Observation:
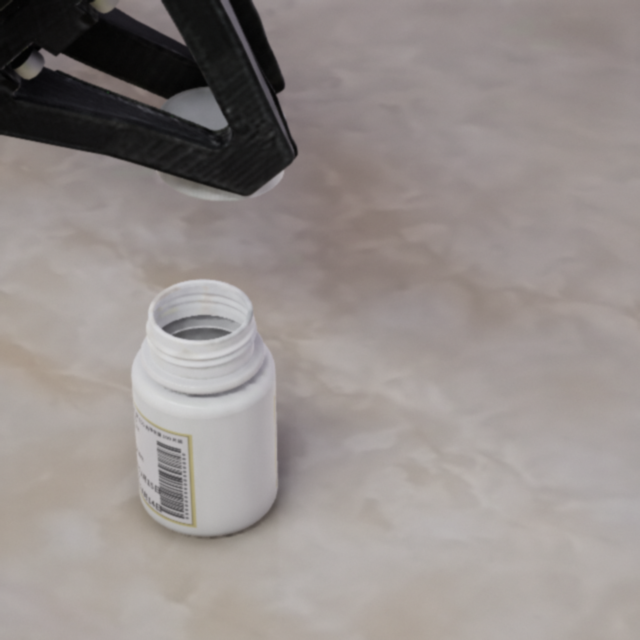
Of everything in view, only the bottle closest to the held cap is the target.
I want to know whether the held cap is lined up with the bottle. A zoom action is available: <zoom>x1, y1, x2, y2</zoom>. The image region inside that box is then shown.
<zoom>90, 60, 430, 400</zoom>
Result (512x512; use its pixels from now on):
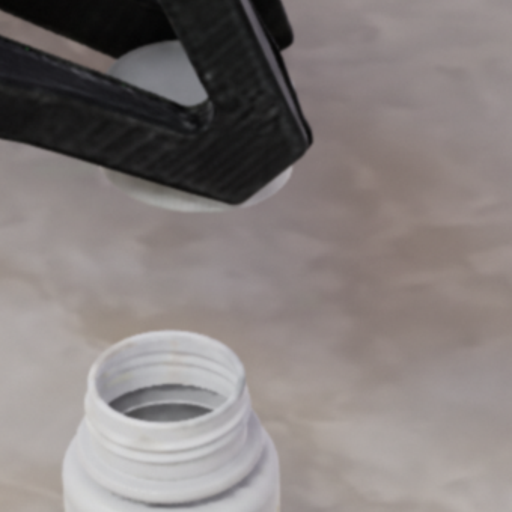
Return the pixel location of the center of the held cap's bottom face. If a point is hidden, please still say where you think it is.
(195, 160)
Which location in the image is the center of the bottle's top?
(166, 377)
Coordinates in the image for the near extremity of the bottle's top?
(168, 427)
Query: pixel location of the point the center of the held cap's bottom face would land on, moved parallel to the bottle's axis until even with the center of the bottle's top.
(203, 367)
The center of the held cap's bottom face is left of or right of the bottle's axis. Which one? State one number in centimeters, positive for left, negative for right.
-0.57
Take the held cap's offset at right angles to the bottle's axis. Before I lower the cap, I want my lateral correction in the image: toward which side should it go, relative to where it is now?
The left.
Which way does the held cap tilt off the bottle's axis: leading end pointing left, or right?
left
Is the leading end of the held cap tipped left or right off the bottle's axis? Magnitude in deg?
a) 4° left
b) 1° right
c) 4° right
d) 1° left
a
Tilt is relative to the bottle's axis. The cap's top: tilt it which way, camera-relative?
Toward the camera.
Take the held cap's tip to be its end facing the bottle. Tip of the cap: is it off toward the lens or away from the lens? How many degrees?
Toward the lens, 2°
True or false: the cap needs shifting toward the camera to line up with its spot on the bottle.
True
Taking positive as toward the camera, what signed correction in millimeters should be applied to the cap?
+1.9 mm
